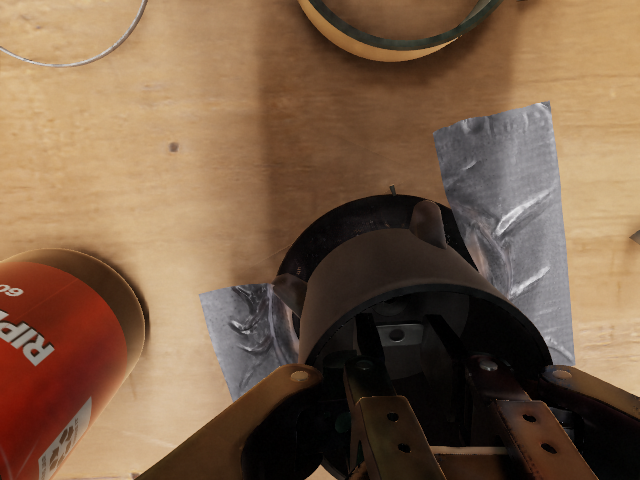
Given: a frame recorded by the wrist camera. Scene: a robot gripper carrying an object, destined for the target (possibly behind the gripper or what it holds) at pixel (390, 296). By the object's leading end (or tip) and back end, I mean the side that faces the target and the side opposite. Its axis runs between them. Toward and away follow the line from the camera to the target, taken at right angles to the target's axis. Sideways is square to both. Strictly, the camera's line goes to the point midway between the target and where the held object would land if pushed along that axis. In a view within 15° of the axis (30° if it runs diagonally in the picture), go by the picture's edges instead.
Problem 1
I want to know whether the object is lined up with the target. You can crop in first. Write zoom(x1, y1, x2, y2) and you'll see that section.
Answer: zoom(330, 250, 470, 390)
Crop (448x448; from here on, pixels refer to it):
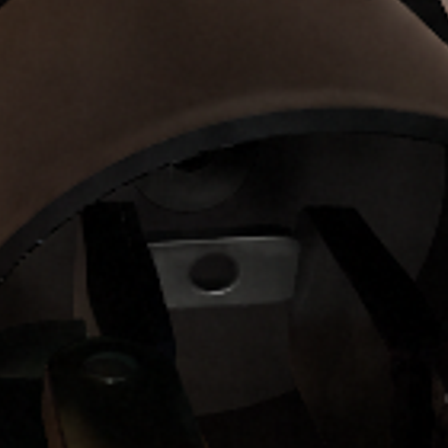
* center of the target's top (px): (192, 147)
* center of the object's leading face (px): (209, 260)
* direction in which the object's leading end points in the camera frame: [0.00, -0.36, 0.93]
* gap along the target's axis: 21.0 mm
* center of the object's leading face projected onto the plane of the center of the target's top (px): (181, 189)
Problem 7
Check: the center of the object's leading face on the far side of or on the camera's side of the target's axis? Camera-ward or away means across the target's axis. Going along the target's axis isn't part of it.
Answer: far side
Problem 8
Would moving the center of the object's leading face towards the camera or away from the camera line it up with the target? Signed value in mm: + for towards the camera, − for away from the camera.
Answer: 5.2
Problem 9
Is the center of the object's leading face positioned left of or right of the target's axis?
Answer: left
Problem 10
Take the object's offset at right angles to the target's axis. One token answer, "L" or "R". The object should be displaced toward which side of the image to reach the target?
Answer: R
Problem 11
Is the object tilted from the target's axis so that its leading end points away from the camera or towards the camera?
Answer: towards
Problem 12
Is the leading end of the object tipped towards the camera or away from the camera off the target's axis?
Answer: towards
